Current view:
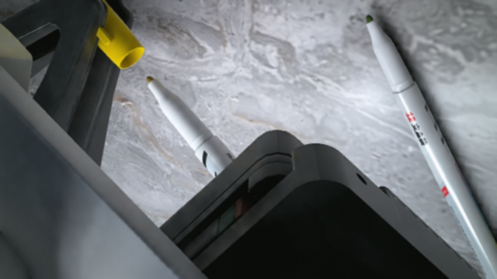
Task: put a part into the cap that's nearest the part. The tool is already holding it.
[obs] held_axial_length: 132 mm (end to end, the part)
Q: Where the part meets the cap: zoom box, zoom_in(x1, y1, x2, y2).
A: zoom_in(110, 40, 240, 170)
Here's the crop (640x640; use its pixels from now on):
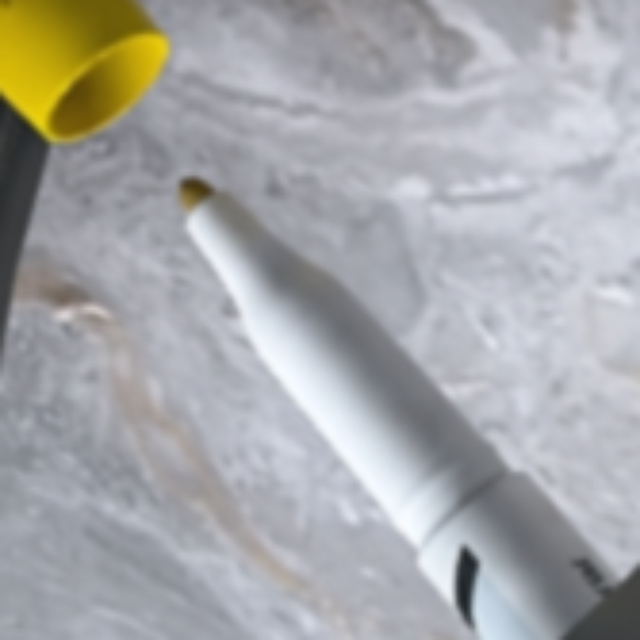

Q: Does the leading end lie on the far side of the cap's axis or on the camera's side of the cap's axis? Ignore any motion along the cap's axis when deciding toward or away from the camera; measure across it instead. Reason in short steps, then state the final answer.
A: Leading end at (183, 180), cap at (107, 87)
Gap along the axis ≈ 6.4 mm
Pushed straight in, it lands at (126, 115)
Its miss has a component of 33.5 px away from the camera
Scale that way ≈ 5.47 px/mm
Offset = 33.5 / 5.47 = 6.1 mm
=> Far side
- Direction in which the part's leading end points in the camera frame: [-0.65, -0.74, 0.17]
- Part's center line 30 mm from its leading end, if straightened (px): (454, 490)
